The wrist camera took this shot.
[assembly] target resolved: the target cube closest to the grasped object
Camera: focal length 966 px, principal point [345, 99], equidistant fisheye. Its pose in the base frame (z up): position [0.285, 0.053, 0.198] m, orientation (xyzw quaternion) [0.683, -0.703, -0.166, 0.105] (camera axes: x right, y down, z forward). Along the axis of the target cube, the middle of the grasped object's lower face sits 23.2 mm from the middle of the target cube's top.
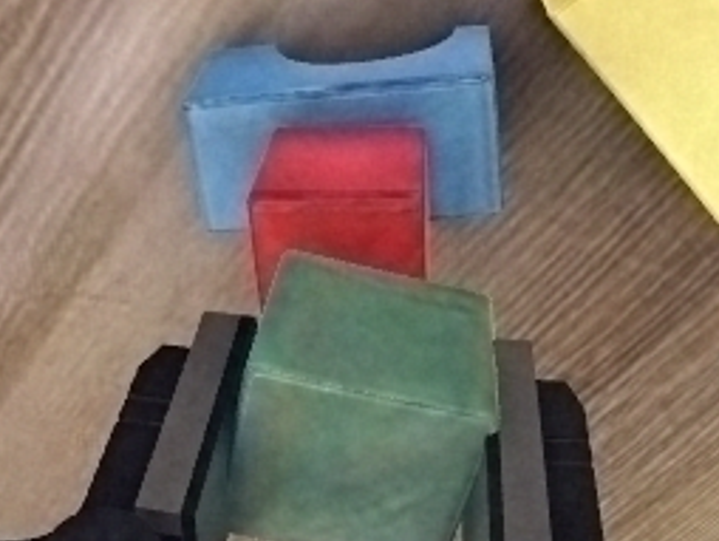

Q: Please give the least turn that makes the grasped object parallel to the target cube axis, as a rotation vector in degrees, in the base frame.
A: [1, -1, 0]
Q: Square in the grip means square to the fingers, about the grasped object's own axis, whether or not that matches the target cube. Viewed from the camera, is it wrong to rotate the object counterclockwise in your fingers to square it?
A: No
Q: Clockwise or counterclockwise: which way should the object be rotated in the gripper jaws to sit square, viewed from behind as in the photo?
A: Counterclockwise
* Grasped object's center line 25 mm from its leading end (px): [353, 465]
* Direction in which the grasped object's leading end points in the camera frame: [0.09, -0.35, 0.93]
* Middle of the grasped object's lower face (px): [367, 351]
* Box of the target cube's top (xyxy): [245, 199, 427, 342]
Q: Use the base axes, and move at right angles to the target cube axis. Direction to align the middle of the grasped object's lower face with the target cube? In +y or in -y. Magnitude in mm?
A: +y, 6 mm
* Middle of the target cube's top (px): [339, 274]
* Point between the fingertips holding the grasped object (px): [360, 407]
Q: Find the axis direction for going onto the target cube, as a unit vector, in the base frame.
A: [0.00, 0.00, -1.00]
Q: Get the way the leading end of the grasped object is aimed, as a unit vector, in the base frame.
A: [-0.03, -0.01, -1.00]
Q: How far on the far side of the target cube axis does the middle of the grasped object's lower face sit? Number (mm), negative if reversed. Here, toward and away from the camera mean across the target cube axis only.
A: -2
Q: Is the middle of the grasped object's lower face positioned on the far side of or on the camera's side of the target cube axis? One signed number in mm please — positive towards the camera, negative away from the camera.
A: 2
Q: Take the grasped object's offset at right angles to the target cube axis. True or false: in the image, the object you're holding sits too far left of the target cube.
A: False
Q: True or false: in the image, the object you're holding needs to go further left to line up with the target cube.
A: True
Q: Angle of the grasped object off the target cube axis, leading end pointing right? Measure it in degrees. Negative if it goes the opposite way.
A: 1
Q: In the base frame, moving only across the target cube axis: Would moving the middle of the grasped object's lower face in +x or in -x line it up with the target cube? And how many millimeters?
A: -x, 1 mm
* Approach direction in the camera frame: [0.08, -0.38, 0.92]
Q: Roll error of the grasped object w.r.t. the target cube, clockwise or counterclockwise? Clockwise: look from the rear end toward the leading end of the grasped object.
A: Clockwise
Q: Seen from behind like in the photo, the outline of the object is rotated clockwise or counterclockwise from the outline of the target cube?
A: clockwise
